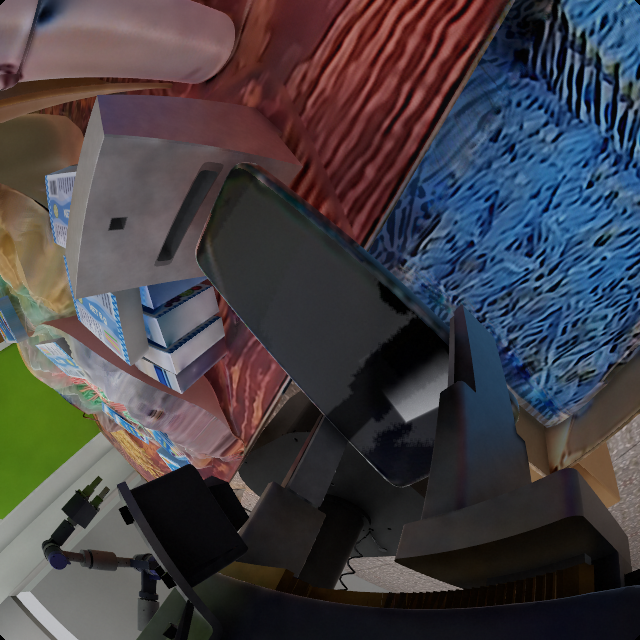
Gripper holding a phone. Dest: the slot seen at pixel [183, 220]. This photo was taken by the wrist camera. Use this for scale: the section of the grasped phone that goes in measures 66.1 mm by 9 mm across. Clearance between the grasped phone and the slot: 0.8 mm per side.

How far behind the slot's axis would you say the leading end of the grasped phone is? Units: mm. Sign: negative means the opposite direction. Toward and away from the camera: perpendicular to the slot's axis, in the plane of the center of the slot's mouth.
-8.2
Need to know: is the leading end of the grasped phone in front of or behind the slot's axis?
In front
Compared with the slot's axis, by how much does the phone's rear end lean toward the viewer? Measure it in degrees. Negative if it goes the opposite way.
-1.8
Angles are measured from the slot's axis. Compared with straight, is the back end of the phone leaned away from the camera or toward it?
Away from the camera
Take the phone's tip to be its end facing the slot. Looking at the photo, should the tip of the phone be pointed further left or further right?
It should be pointed further right.
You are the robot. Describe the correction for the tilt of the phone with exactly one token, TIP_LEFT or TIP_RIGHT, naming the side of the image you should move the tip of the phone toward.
TIP_RIGHT
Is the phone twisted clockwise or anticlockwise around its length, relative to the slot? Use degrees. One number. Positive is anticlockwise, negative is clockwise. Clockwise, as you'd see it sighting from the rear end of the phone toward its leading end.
1.4
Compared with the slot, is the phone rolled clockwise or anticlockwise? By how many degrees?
Anticlockwise, 1.4 degrees
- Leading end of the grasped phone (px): (215, 210)
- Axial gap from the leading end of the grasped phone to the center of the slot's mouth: 10.2 mm
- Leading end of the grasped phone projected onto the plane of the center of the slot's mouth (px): (208, 196)
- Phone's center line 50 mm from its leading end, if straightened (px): (260, 292)
